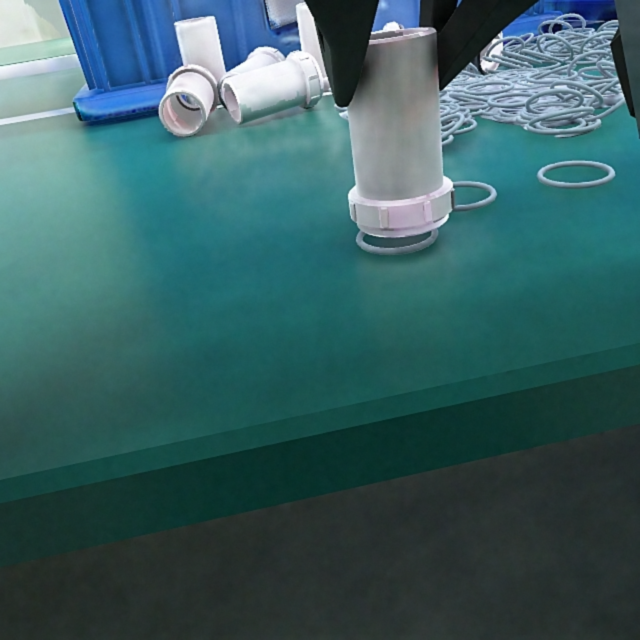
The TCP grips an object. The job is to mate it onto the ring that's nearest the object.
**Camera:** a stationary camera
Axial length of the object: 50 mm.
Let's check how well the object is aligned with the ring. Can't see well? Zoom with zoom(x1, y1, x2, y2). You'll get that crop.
zoom(250, 0, 620, 370)
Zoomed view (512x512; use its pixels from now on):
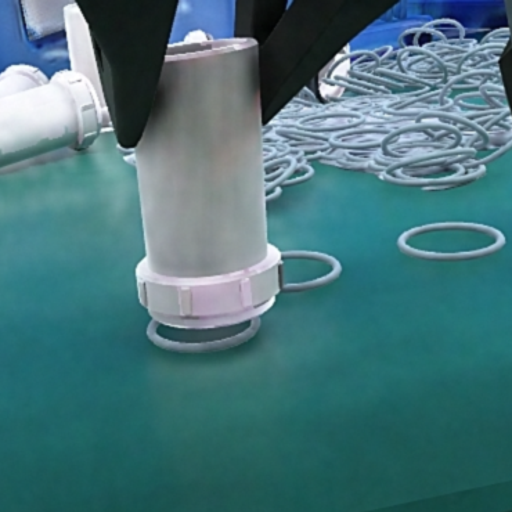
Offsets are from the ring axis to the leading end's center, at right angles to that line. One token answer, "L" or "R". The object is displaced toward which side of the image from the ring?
R
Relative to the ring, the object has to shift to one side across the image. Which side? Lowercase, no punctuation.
left
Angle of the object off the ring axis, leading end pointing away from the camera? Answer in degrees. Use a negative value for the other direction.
-2.4
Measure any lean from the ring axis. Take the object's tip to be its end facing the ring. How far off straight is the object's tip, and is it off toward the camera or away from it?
2.4°, toward the camera
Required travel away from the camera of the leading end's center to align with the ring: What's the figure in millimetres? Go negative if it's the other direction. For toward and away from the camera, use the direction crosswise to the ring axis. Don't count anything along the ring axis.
-0.5
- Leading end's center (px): [211, 306]
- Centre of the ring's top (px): [202, 321]
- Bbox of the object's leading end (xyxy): [148, 285, 274, 330]
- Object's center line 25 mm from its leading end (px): [201, 187]
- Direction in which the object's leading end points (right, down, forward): [0.14, 0.87, 0.47]
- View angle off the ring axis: 66.8 deg
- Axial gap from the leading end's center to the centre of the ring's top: 3.2 mm
